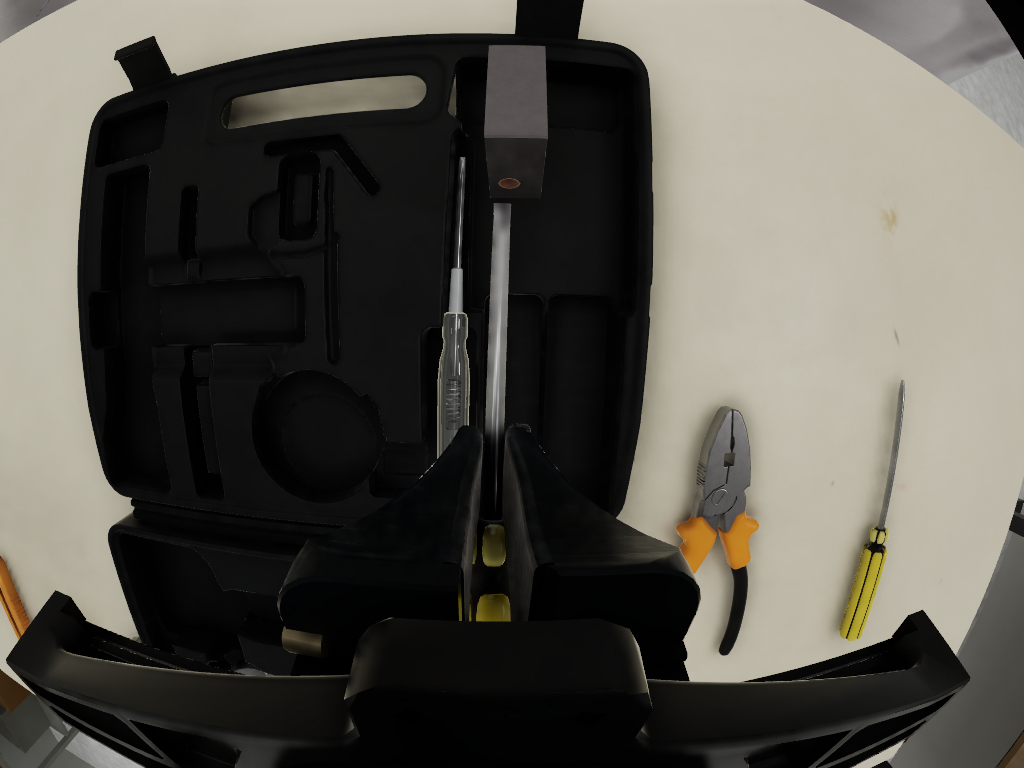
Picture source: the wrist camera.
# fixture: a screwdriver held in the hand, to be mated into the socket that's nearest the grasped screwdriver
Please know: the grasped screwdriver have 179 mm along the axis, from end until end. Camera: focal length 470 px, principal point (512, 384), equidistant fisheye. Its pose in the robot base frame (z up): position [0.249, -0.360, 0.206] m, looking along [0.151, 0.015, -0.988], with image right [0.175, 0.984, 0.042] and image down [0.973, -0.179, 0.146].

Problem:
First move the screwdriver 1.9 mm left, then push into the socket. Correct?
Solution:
Not yet. That move goes the wrong way. Swing the screwdriver's tail end 3 degrees away from the camera, pivoting on its leading end. Shift the screwdriver 1.9 mm right. Then slide it straight in.

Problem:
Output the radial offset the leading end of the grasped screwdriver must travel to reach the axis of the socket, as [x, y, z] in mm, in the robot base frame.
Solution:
[0.4, 1.9, 0.1]

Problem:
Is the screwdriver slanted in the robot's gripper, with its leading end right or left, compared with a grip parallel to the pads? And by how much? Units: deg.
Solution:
0 degrees

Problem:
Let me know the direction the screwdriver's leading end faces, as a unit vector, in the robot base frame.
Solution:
[-0.93, 0.20, -0.29]

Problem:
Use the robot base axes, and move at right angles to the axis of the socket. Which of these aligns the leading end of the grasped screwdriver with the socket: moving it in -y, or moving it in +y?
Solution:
+y

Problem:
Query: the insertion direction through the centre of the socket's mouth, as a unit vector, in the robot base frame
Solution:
[-0.95, 0.19, -0.23]
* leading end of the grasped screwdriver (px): (502, 204)
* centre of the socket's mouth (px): (509, 183)
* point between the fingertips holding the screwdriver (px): (493, 456)
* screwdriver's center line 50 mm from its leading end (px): (496, 368)
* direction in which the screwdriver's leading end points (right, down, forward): [0.03, -0.99, 0.15]
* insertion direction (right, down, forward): [0.01, -1.00, 0.09]
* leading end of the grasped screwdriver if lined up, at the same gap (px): (508, 204)
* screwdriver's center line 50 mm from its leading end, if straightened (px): (499, 370)
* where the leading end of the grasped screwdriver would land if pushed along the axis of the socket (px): (502, 183)
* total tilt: 3 degrees
